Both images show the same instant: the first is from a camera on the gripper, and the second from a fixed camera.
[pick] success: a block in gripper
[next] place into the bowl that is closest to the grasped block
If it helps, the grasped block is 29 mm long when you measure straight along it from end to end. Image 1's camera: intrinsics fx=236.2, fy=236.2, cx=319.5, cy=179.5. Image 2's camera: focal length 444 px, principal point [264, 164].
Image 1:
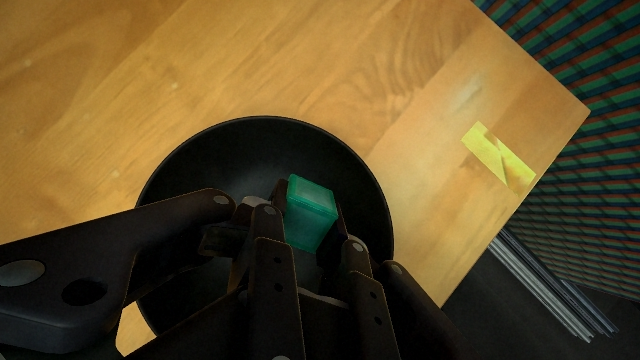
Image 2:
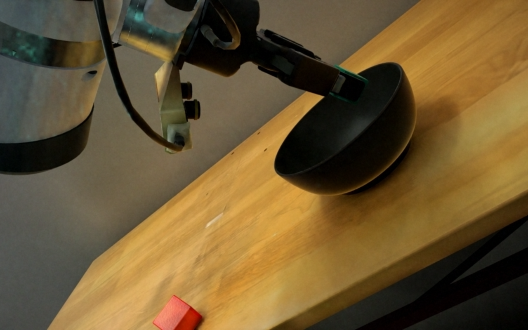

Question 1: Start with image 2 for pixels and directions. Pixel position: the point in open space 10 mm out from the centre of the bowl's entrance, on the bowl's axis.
[327, 110]
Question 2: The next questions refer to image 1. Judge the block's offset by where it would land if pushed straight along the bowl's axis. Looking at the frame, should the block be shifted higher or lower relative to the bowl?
Lower
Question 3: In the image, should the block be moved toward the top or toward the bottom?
Bottom
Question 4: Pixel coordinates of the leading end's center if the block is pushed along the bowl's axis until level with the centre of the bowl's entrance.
[303, 199]
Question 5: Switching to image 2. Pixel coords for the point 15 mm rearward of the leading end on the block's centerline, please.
[345, 84]
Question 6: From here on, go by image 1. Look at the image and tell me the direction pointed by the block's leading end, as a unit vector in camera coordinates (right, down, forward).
[-0.06, -0.40, 0.92]
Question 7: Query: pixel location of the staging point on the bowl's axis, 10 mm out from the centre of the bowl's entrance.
[263, 248]
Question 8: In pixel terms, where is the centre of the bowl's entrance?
[265, 244]
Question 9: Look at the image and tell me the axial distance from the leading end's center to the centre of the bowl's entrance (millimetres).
8.4 mm
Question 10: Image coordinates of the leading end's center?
[303, 199]
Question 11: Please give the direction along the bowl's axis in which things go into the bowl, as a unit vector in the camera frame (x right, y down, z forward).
[-0.08, 0.06, 1.00]
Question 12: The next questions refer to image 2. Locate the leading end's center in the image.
[357, 89]
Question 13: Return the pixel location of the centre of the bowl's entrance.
[333, 117]
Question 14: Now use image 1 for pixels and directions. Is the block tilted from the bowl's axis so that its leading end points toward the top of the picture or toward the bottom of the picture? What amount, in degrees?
up, 27 deg
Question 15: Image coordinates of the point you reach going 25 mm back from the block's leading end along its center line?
[302, 222]
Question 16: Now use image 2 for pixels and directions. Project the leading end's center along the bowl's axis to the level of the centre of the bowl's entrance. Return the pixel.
[362, 95]
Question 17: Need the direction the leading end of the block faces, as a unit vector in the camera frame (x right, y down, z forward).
[0.89, 0.28, 0.37]
